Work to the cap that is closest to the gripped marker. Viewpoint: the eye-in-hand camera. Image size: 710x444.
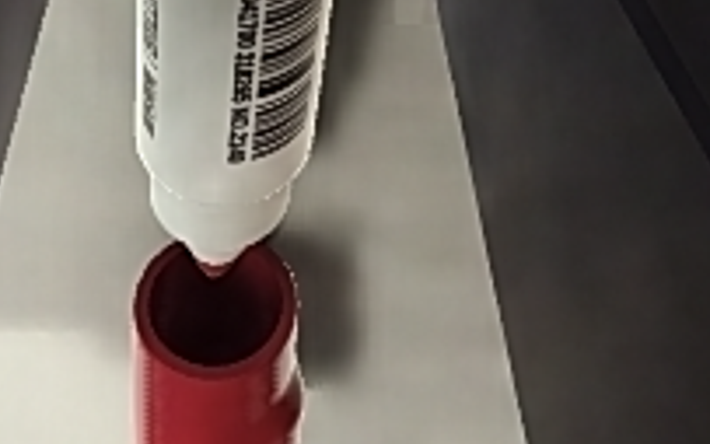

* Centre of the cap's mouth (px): (215, 302)
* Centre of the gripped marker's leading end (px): (214, 271)
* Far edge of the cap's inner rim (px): (218, 241)
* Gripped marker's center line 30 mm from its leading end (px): (228, 85)
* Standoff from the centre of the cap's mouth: 1.7 mm
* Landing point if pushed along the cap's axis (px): (213, 280)
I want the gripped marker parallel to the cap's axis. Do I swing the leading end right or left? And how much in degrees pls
Right, 1 degree
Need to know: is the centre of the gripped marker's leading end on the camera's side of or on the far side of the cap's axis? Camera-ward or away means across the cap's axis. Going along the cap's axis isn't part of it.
Far side
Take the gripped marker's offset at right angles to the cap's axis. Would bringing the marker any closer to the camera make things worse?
No
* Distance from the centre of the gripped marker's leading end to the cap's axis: 2.2 mm
